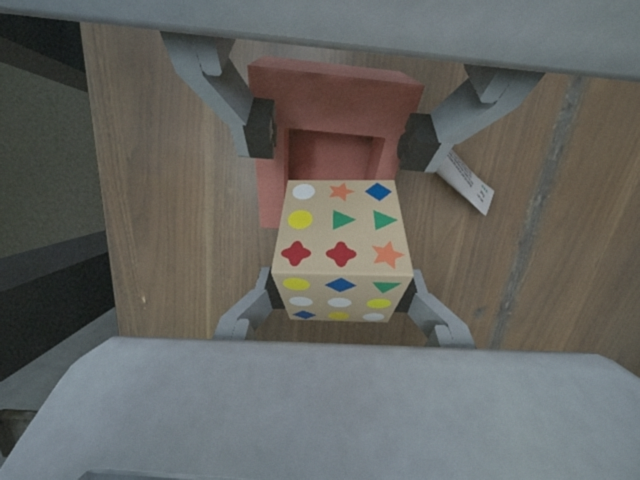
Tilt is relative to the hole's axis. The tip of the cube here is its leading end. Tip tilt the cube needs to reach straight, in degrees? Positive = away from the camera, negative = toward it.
+12°

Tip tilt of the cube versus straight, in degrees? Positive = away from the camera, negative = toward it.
-12°

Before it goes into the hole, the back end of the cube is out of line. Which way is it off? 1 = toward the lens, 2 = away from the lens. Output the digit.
2

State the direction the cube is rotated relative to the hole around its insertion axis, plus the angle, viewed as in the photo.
counterclockwise, 8°

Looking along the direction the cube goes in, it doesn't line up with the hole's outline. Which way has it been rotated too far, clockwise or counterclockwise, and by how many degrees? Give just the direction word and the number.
counterclockwise 8

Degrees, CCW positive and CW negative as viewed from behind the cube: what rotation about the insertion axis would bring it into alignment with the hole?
-8°

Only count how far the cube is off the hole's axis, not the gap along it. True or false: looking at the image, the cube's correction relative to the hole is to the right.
False

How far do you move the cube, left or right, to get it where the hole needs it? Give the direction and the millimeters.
4.1 mm left

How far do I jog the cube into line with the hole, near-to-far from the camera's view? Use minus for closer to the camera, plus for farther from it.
-14.3 mm

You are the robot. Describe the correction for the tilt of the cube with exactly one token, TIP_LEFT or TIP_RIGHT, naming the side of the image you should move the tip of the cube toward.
TIP_LEFT

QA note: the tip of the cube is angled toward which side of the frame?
Right

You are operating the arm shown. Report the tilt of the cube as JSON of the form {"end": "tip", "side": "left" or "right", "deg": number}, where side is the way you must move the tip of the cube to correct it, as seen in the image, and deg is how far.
{"end": "tip", "side": "left", "deg": 4}
